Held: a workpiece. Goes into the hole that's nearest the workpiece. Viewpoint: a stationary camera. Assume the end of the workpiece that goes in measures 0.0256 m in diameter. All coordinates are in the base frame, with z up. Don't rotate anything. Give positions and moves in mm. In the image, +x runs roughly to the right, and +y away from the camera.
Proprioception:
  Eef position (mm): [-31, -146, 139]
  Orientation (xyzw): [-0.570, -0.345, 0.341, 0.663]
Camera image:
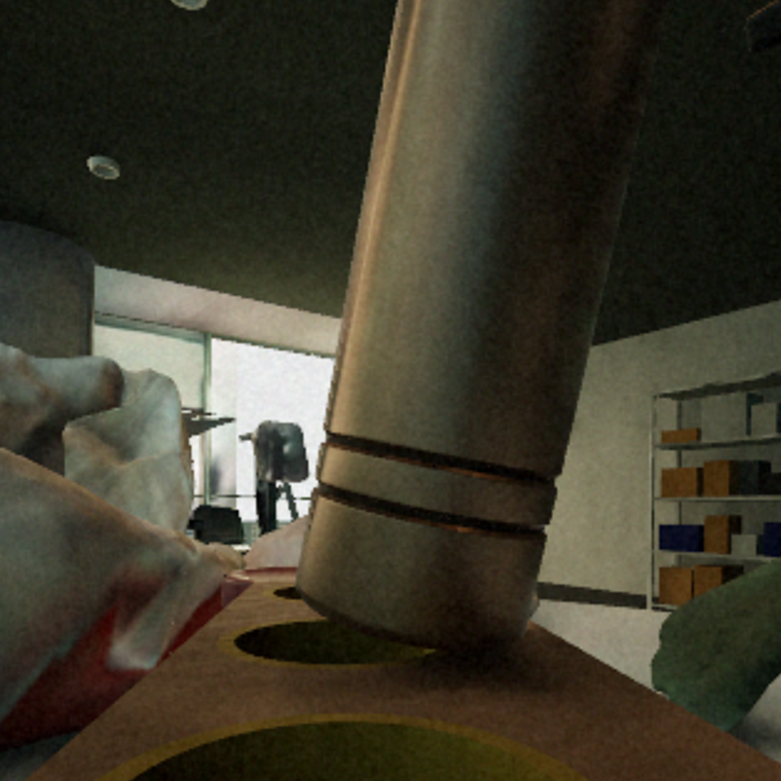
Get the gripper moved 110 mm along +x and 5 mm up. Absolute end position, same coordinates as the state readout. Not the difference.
[79, -146, 144]
